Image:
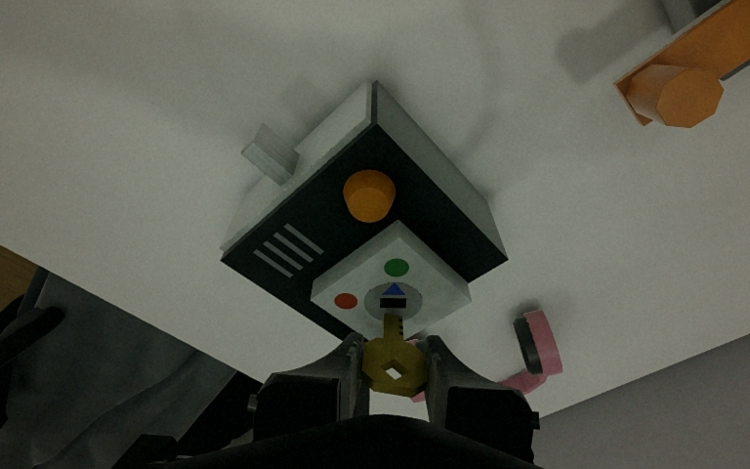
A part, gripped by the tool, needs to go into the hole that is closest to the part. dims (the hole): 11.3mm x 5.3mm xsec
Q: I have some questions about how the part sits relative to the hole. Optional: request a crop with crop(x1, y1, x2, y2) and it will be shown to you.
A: crop(340, 280, 460, 400)
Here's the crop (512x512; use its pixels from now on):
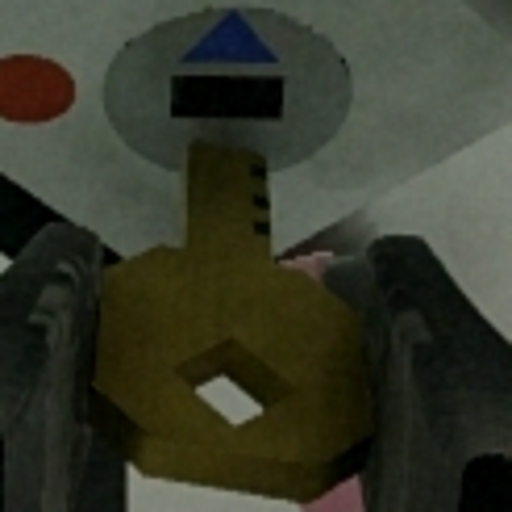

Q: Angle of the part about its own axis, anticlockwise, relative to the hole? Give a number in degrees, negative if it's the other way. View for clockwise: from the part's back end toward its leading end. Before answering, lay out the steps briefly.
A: Across its leading end, its midline runs from (187, 144) to (259, 157)
Matched to the hole, that would run from (186, 149) to (260, 152)
So it's rolled about 9° clockwise
=> -9

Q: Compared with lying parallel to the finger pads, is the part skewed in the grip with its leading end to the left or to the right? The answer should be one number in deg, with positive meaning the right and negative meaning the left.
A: -2

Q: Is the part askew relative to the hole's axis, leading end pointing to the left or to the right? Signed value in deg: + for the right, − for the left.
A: 0

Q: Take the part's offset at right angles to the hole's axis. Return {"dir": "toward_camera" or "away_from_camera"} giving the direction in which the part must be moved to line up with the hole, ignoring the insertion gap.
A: {"dir": "toward_camera"}

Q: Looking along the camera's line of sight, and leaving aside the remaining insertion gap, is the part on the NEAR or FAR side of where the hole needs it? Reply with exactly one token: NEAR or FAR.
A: FAR

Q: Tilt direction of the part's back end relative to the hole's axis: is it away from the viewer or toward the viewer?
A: toward

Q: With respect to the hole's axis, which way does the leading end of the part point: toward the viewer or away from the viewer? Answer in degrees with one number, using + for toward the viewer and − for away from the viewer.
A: -16

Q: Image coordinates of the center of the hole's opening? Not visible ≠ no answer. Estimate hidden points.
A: (227, 97)

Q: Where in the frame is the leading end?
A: (223, 150)

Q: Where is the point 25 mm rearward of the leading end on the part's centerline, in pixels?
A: (226, 279)

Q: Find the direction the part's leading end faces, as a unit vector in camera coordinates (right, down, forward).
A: [0.02, -0.38, 0.92]

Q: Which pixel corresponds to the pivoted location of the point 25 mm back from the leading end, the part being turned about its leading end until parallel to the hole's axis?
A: (230, 324)

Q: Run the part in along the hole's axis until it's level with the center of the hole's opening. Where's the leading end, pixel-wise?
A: (223, 144)

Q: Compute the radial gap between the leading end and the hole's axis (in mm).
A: 8.2
